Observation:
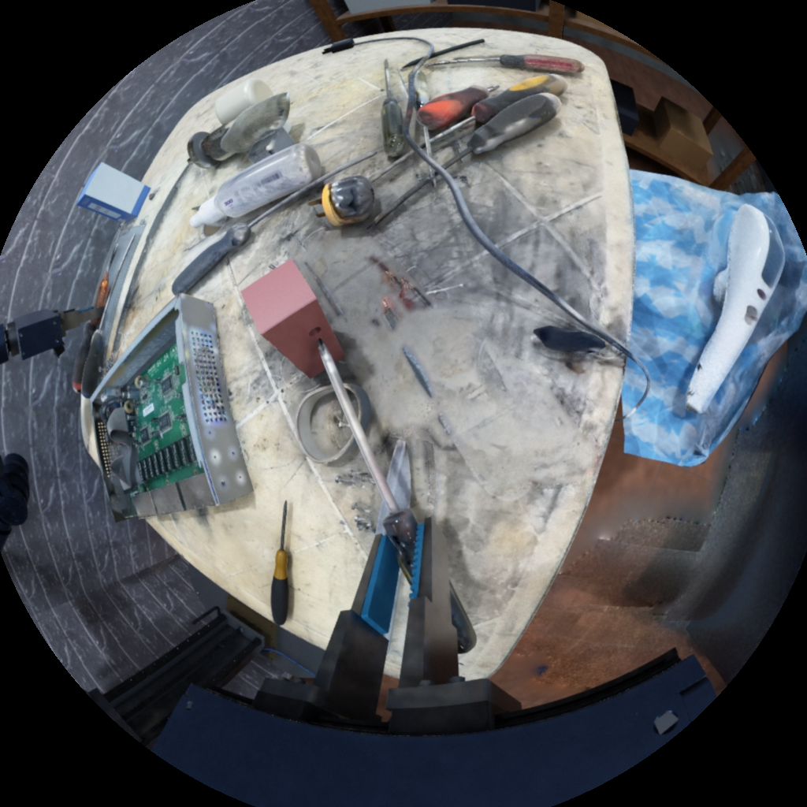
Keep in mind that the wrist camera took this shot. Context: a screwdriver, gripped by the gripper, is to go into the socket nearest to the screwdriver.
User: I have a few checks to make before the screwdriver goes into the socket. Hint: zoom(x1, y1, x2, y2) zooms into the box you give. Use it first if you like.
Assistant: zoom(260, 300, 360, 400)
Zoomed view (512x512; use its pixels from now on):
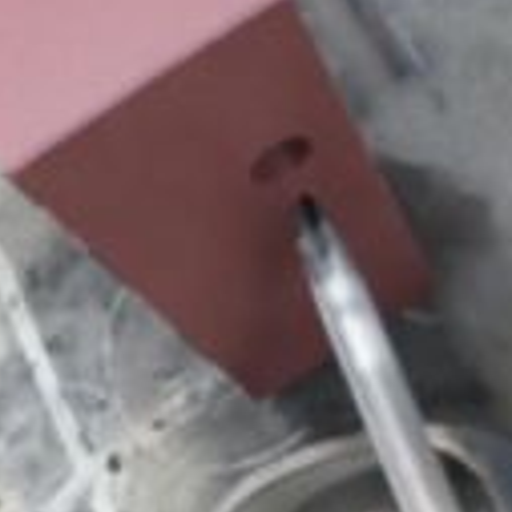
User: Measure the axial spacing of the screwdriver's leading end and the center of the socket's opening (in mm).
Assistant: 1.1
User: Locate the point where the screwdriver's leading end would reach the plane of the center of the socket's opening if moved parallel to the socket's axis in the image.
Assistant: (297, 187)
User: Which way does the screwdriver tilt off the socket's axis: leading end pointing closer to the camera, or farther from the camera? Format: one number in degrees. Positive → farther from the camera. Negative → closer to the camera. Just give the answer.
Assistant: 1
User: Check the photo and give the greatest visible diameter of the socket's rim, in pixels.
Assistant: 69
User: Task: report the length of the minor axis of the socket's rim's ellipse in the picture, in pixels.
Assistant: 32
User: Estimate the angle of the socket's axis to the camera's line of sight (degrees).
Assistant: 62
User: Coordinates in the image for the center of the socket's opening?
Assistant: (280, 160)
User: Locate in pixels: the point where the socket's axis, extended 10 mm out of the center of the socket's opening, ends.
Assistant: (326, 235)
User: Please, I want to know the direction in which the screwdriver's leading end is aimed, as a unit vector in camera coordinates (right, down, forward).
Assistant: [-0.42, -0.89, 0.16]
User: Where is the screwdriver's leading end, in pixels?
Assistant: (302, 195)
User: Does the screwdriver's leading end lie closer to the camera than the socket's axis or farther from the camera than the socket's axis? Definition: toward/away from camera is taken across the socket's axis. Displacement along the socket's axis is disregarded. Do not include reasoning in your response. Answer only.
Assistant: Farther
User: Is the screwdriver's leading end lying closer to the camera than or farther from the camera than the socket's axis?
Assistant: Farther
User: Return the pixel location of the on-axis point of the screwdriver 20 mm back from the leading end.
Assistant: (366, 359)
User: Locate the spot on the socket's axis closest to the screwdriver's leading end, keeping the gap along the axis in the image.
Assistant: (285, 168)
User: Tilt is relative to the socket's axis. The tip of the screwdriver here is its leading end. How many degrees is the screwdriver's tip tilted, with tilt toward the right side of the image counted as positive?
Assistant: 9°
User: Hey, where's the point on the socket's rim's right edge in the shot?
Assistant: (310, 141)
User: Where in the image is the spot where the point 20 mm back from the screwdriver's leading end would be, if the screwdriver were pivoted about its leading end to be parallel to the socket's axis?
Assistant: (394, 346)
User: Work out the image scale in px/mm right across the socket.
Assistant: 9.9
